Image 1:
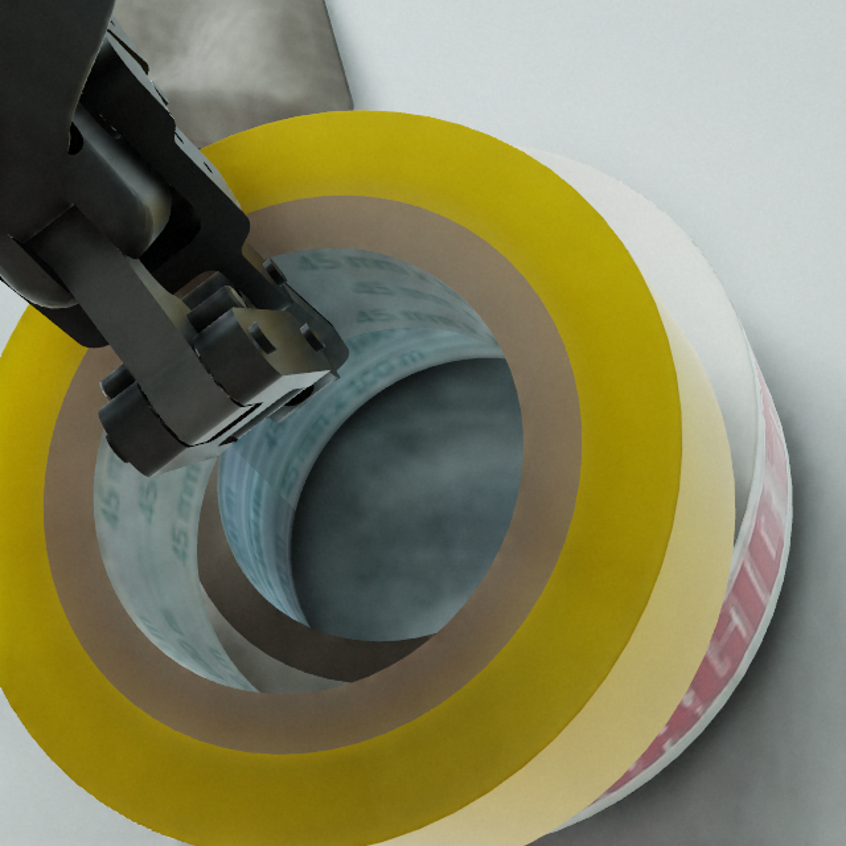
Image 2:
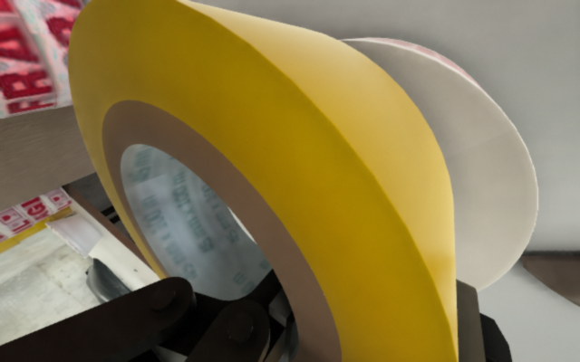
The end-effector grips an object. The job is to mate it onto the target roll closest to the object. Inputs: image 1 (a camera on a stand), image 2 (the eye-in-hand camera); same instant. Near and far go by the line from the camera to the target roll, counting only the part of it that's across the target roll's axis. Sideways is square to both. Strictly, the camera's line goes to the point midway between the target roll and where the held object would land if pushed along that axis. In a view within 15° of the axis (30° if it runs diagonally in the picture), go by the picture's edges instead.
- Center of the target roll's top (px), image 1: (401, 449)
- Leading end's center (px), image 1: (387, 525)
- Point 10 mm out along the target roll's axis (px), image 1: (384, 429)
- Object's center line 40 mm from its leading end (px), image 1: (303, 466)
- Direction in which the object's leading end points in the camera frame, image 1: [0.34, 0.29, 0.90]
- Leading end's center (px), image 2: (273, 200)
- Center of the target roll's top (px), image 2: (326, 209)
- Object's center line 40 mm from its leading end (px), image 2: (197, 260)
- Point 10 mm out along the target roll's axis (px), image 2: (318, 222)
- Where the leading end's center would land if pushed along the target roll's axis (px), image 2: (289, 183)
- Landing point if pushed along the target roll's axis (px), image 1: (414, 554)
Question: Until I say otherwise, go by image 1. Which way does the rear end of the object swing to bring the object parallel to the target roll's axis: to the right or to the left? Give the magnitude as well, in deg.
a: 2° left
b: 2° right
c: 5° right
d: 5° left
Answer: b
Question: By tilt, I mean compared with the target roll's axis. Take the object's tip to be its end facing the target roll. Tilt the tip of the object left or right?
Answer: Left
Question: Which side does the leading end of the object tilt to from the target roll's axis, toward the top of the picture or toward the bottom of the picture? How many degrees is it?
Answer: Up, 7°
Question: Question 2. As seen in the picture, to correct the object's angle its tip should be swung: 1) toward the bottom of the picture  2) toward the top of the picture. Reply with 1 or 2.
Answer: 1
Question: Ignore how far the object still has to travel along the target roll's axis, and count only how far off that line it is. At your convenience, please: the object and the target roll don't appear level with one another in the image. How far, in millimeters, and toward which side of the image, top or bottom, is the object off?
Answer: Toward the bottom, 22 mm
